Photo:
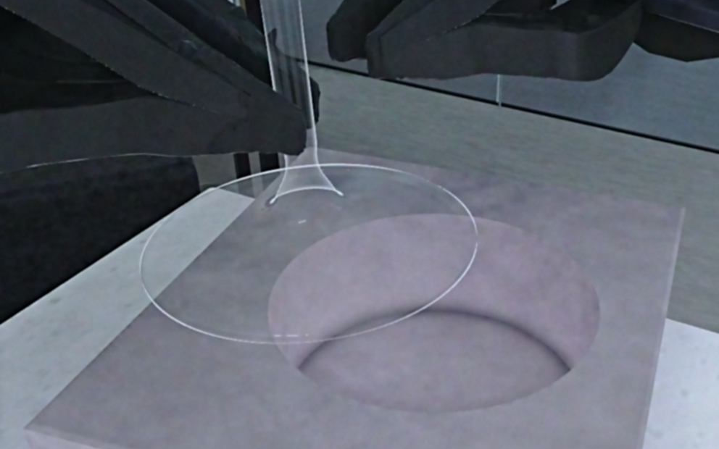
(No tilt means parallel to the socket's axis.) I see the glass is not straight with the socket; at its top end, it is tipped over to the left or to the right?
It is tipped to the left.
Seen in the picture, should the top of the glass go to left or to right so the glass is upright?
right
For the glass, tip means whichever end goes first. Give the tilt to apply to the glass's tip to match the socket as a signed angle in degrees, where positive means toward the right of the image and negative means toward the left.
-2.6°
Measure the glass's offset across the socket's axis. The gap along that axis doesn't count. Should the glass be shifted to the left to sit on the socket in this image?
No
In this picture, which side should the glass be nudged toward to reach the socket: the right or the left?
It should be nudged toward the right.
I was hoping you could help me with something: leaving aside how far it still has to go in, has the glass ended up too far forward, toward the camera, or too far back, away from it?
back
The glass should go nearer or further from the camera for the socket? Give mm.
Nearer, 9 mm.
